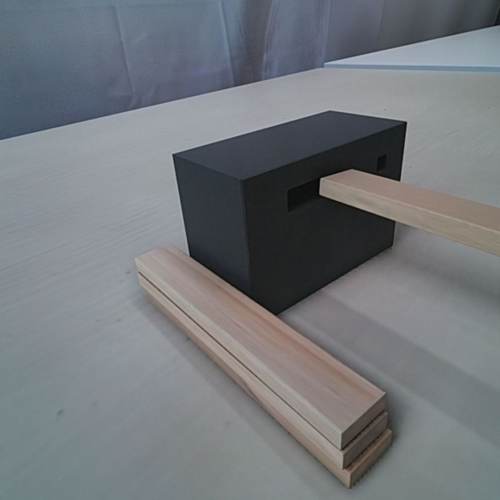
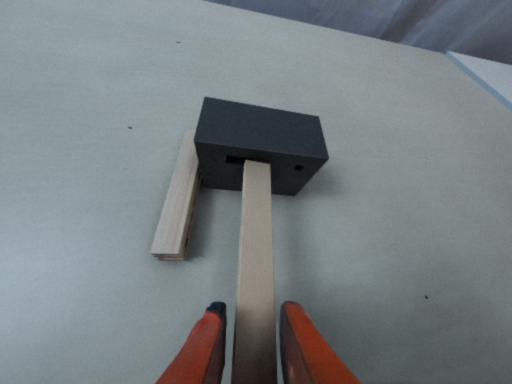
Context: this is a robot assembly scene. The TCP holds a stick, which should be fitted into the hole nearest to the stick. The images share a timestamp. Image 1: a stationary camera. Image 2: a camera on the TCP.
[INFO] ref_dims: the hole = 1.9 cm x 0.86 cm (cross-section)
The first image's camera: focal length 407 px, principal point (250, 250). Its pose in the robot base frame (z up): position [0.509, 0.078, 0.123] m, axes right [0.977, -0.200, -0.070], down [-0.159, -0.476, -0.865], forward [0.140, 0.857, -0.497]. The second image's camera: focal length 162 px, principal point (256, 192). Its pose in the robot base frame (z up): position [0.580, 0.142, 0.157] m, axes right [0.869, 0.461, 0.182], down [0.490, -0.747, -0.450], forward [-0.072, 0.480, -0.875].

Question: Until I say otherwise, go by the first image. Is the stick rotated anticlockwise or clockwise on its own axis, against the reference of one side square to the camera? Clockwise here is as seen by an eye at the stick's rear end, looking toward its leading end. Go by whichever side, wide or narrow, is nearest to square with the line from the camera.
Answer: anticlockwise
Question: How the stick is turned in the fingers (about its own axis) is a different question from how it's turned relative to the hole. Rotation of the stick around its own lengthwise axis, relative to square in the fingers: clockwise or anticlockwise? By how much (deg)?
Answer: clockwise, 11°
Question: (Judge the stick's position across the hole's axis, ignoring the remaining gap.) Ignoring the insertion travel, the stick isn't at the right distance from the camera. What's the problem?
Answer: It's too far from the camera.
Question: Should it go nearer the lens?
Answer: Yes
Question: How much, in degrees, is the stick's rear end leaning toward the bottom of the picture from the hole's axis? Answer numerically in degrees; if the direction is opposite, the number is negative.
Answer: 0
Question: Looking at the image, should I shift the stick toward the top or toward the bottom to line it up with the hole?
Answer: Shift it toward the bottom of the image.
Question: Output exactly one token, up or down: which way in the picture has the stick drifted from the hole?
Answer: up
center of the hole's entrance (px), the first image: (307, 194)
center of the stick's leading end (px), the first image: (335, 181)
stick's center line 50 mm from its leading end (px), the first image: (476, 223)
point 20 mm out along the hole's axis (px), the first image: (353, 210)
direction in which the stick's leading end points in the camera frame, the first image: [-0.62, -0.35, 0.70]
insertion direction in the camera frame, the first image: [-0.63, -0.35, 0.70]
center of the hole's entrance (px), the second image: (239, 160)
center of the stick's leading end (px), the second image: (257, 164)
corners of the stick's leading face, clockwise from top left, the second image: (245, 159), (270, 163), (267, 169), (243, 165)
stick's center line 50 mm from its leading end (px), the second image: (256, 240)
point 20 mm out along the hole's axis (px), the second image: (237, 186)
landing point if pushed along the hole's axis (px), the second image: (257, 161)
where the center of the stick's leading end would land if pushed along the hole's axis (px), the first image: (330, 179)
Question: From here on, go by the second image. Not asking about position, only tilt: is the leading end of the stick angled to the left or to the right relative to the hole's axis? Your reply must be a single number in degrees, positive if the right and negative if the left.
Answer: 0
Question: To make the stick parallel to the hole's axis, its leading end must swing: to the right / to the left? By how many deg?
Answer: 0°
